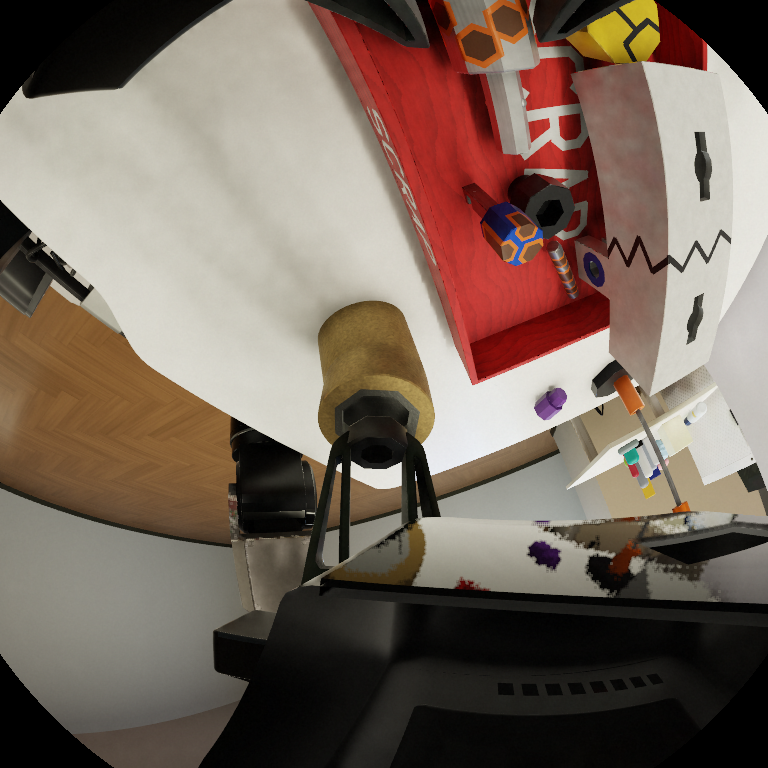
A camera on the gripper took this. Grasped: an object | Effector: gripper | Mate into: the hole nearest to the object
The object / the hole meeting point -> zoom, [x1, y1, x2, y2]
[300, 380, 450, 530]
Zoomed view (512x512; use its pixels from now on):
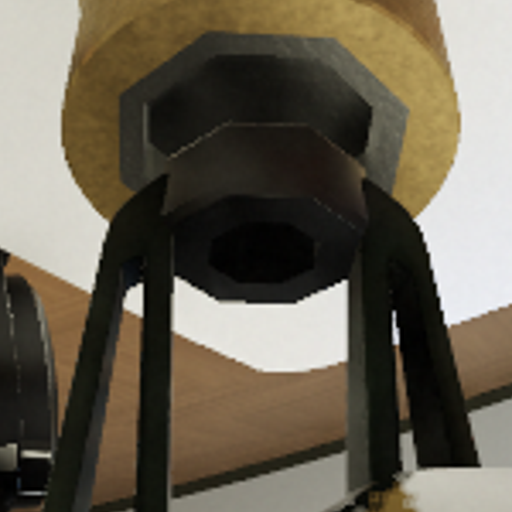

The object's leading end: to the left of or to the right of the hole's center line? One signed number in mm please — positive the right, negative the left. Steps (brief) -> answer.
Leading end at [262, 182], hole at [260, 147]
Gap along the axis ≈ 4.4 mm
Pushed straight in, it lands at [261, 158]
Its miss has a component of 0.5 px to the right
Scale that way ≈ 7.81 px/mm
Offset = 0.5 / 7.81 = 0.1 mm
Answer: 0.1

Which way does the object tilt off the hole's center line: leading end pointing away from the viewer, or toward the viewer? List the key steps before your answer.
Leading end at [262, 182]
10 mm back along its center line: [263, 247]
If it were straight, that would be at [262, 241]
The difference has a component of 6.4 px away from the viewer
At about 5.54 px/mm, that's 6.4 / 5.54 = 1.2 mm
Its tail end leans asin(1.2 / 10) = 7° that way, so its leading end points toward the viewer
Answer: toward

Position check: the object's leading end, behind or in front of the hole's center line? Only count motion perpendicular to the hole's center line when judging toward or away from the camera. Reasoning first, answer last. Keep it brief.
Leading end at [262, 182], hole at [260, 147]
Gap along the axis ≈ 4.4 mm
Pushed straight in, it lands at [261, 158]
Its miss has a component of 11.3 px away from the viewer
Scale that way ≈ 5.66 px/mm
Offset = 11.3 / 5.66 = 2.0 mm
Answer: behind

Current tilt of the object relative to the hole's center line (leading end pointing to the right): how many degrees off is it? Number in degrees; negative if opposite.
0
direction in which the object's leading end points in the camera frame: [-0.03, -0.68, 0.73]
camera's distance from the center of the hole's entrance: 14.1 cm
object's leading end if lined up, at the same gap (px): [261, 171]
